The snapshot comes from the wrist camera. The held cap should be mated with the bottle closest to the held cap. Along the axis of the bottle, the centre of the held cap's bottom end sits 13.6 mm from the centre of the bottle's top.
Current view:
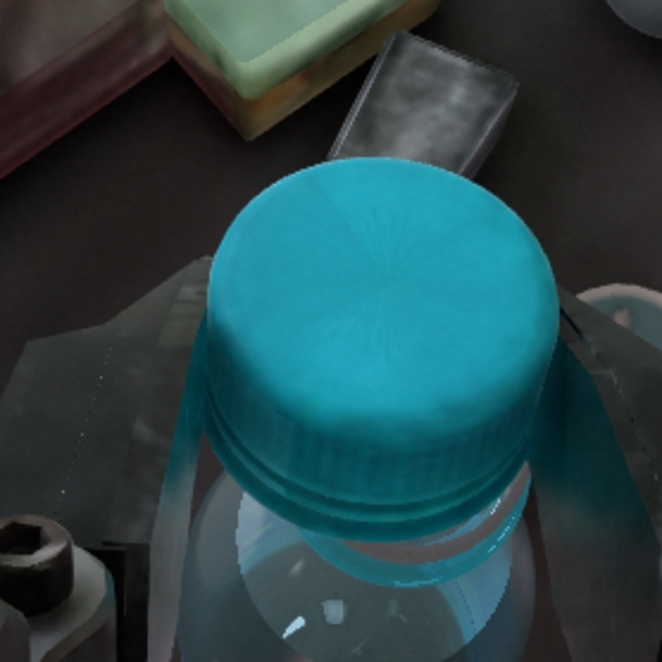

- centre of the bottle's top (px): (416, 420)
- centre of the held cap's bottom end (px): (367, 388)
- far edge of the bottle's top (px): (446, 315)
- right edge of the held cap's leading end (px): (535, 434)
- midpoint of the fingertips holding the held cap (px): (367, 297)
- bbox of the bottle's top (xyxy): [302, 312, 532, 535]
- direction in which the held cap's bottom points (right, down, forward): [-0.04, 0.57, 0.82]
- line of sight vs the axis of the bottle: 17°
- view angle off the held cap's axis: 32°
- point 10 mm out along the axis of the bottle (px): (427, 391)
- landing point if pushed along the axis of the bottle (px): (358, 428)

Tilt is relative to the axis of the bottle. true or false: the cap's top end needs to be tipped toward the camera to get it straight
true

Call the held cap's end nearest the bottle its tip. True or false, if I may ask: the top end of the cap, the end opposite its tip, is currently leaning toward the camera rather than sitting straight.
False

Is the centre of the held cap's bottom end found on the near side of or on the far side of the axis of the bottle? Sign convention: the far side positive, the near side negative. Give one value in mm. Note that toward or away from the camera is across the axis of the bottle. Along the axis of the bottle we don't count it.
-2.7

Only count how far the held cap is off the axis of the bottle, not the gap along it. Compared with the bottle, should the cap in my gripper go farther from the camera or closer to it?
It should go farther from the camera.

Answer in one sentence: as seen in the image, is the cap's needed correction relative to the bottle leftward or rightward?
Its needed correction is rightward.

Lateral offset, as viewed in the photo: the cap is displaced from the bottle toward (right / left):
Left
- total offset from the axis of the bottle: 6.1 mm
